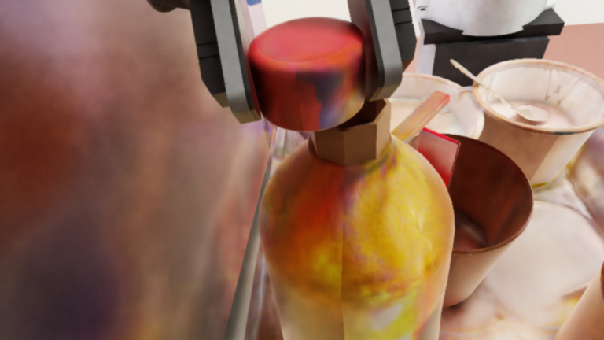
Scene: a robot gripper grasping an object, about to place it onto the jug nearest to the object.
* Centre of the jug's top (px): [347, 104]
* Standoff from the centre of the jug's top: 6.2 mm
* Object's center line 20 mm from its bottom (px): [304, 44]
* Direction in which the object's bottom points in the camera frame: [0.13, 0.69, 0.71]
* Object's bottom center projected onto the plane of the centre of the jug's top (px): [314, 114]
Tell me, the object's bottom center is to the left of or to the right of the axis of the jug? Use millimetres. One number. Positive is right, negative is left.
-12.0
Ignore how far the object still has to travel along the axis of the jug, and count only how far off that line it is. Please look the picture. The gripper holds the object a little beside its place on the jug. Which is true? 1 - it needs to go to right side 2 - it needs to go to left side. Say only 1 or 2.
1
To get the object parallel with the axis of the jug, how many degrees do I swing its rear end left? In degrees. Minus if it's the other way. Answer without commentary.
0
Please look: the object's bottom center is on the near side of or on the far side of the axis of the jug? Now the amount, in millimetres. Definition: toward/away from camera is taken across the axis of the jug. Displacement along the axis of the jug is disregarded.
Near side, 4.1 mm
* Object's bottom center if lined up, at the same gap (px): [346, 89]
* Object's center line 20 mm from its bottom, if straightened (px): [304, 45]
